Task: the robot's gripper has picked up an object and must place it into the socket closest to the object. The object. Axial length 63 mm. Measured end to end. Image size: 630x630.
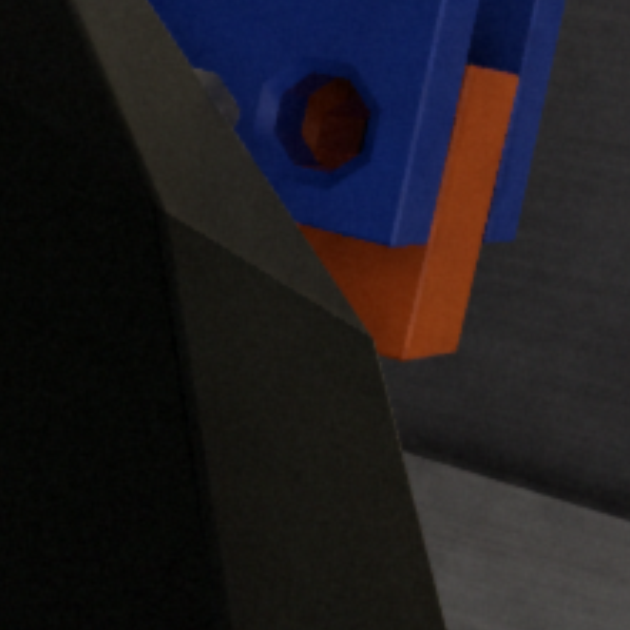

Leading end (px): (225, 113)
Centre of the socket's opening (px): (316, 121)
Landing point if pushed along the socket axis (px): (264, 116)
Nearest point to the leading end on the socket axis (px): (278, 118)

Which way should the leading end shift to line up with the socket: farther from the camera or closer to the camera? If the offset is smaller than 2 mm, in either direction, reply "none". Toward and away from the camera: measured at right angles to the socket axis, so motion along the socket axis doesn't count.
Closer
